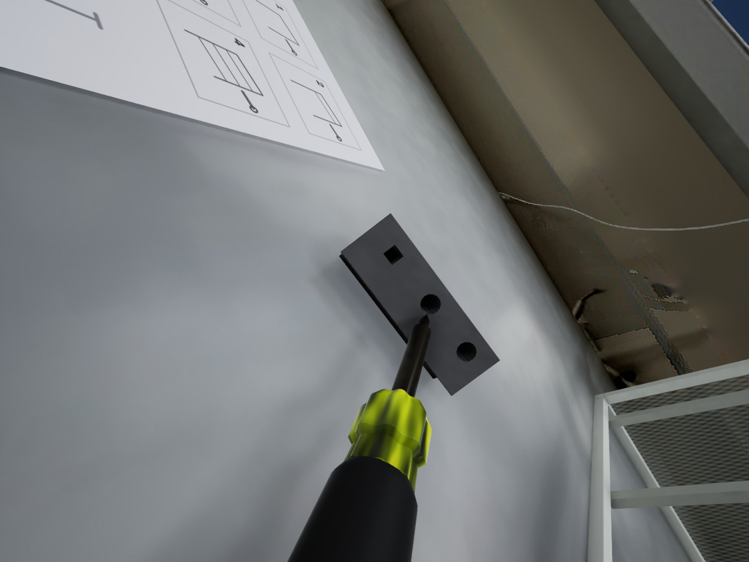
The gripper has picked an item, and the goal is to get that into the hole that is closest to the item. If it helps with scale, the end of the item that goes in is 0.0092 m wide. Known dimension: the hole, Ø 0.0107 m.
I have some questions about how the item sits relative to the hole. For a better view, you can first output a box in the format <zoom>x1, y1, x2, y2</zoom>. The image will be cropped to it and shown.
<zoom>370, 260, 470, 360</zoom>
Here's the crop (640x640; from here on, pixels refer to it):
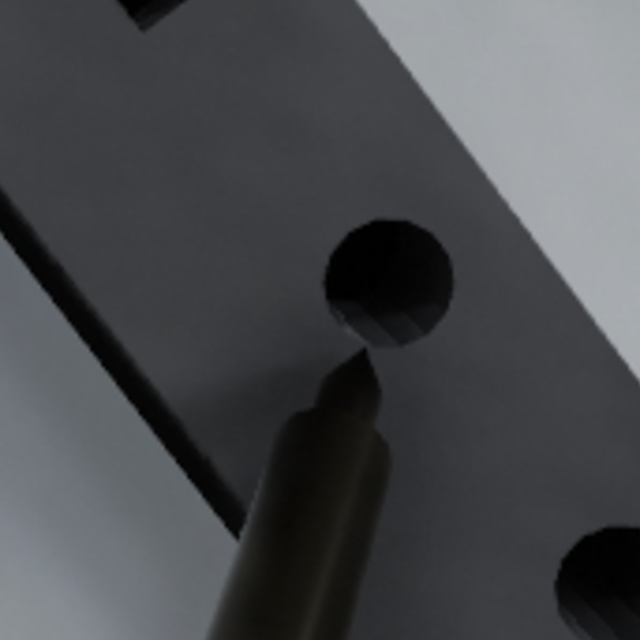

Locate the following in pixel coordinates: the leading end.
(365, 346)

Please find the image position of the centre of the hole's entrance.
(389, 283)

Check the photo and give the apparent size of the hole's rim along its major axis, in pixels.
132 px

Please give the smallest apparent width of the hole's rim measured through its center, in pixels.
126 px

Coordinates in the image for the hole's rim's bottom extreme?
(388, 348)

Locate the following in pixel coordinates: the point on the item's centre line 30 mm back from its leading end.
(292, 587)

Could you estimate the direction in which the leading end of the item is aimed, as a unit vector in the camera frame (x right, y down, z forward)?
[0.30, -0.47, 0.83]

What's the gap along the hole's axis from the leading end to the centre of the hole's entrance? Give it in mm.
Hard to tell when looking along the axis: roughly 0 to 7 mm. A look from the side would help.

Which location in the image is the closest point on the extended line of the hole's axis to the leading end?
(390, 284)

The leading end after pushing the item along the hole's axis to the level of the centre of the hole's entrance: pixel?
(364, 345)

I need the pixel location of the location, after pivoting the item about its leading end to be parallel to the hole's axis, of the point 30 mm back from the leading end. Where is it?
(448, 433)

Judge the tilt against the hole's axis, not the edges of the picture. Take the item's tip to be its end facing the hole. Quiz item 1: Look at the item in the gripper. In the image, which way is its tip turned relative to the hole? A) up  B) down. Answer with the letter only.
A

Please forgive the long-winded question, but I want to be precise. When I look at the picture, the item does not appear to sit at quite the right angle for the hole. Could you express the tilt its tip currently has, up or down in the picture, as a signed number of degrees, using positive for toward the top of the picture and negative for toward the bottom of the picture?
+23°

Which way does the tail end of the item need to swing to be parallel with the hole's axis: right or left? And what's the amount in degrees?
Right, 19 deg

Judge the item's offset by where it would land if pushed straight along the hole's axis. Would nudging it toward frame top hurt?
No

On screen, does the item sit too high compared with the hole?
No
